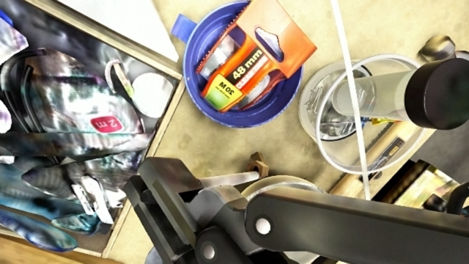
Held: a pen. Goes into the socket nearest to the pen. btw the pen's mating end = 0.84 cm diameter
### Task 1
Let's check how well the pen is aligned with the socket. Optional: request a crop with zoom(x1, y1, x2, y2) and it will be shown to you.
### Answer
zoom(200, 130, 300, 230)
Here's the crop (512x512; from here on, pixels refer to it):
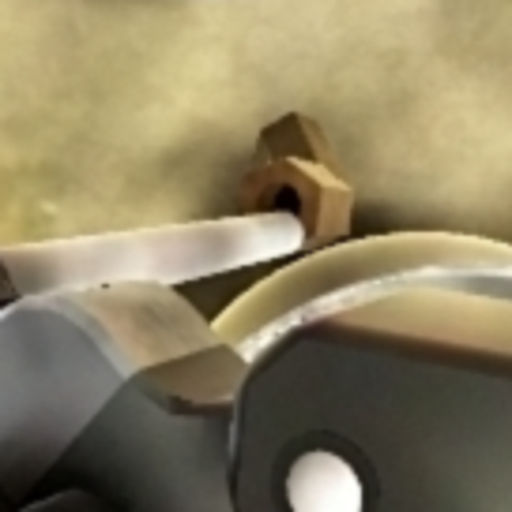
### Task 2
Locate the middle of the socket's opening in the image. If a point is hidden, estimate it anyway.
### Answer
(278, 204)
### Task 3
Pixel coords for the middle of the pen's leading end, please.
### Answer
(283, 232)
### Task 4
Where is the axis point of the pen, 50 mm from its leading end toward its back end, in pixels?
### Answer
(192, 250)
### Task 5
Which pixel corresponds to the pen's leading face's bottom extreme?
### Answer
(283, 254)
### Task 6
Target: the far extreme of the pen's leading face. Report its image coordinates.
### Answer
(263, 232)
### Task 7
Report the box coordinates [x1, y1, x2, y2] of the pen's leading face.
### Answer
[263, 211, 303, 254]
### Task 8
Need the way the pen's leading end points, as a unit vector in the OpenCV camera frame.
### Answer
[0.38, 0.14, 0.91]
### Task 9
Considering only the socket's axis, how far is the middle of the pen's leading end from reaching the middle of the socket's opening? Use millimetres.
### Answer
Can't tell exactly at this size: probably 0 to 14 mm. A closer look would help.
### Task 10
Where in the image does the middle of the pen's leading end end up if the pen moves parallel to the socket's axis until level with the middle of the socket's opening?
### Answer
(284, 232)
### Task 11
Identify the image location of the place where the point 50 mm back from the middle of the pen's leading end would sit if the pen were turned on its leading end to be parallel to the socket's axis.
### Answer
(188, 233)
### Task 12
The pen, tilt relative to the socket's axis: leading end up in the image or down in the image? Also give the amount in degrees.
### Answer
up, 3°
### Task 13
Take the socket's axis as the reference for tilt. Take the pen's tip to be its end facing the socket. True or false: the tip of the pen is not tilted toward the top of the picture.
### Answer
False
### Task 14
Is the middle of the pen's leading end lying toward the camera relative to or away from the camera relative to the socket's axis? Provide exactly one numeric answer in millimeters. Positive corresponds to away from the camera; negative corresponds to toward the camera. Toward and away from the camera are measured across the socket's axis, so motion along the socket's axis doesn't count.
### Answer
-1
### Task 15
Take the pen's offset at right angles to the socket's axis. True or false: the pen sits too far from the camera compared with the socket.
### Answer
False
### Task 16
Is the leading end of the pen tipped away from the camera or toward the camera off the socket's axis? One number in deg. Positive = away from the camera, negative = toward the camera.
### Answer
1
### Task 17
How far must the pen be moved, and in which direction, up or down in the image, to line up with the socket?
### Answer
6 mm up
